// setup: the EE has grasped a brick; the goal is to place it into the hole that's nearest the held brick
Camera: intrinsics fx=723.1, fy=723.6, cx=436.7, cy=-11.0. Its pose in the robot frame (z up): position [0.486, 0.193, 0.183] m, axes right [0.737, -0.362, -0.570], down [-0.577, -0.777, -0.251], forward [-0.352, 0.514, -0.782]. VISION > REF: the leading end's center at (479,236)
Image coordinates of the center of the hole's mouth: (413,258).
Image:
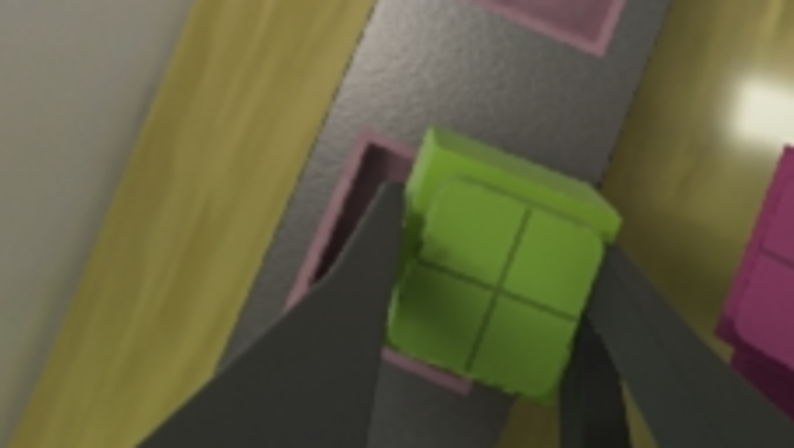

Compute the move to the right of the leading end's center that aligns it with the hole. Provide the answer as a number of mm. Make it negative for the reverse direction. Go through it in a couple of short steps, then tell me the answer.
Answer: Leading end at (479,236), hole at (413,258)
Gap along the axis ≈ 12.0 mm
Pushed straight in, it lands at (476,222)
Its miss has a component of 62.3 px to the right
Scale that way ≈ 5.03 px/mm
Offset = 62.3 / 5.03 = 12.4 mm
Answer: -12.4

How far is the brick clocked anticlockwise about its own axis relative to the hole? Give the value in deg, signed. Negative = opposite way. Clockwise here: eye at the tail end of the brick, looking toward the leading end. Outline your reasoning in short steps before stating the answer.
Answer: Across its leading end, its midline runs from (398,205) to (559,266)
Matched to the hole, that would run from (399,203) to (558,268)
So it's rolled about 2° anticlockwise
Answer: 2

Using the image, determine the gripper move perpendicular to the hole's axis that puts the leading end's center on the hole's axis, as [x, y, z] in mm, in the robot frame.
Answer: [-12.9, -1.3, 5.9]

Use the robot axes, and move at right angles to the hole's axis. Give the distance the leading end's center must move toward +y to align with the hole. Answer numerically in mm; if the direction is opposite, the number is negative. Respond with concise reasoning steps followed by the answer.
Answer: Move to the right ≈ -12.4 mm, along [0.74, -0.36, -0.57]
Move toward the bottom of the picture ≈ 7.0 mm, along [-0.54, -0.83, -0.17]
y: -12.4 × -0.36 + 7.0 × -0.83 = -1.3 mm
Answer: -1.3

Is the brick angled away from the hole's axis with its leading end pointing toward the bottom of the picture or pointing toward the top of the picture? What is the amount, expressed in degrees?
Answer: up, 6 deg

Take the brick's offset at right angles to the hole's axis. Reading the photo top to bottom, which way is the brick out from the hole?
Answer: Toward the top

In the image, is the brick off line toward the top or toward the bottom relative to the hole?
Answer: Toward the top

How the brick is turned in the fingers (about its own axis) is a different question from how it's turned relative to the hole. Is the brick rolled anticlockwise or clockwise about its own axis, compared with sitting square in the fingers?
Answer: clockwise

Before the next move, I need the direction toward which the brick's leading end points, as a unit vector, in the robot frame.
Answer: [-0.39, 0.53, -0.75]

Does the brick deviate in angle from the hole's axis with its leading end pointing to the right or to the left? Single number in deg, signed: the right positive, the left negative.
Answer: -3

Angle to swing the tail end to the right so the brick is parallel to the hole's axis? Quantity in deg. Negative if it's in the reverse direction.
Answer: -3

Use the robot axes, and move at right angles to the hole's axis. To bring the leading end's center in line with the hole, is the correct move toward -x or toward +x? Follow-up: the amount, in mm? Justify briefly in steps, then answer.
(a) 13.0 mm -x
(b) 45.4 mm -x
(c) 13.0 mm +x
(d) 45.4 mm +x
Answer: Move to the right ≈ -12.4 mm, along [0.74, -0.36, -0.57]
Move toward the bottom of the picture ≈ 7.0 mm, along [-0.54, -0.83, -0.17]
x: -12.4 × 0.74 + 7.0 × -0.54 = -13.0 mm
Answer: a
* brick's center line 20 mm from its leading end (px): (493,279)
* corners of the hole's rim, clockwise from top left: (368,140), (529,210), (461,380), (297,307)
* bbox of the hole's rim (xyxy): [297, 140, 529, 380]
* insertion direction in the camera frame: [0.00, 0.11, 0.99]
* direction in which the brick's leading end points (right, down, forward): [-0.05, 0.01, 1.00]
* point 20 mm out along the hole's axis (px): (409,289)
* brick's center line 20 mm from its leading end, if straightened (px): (486,266)
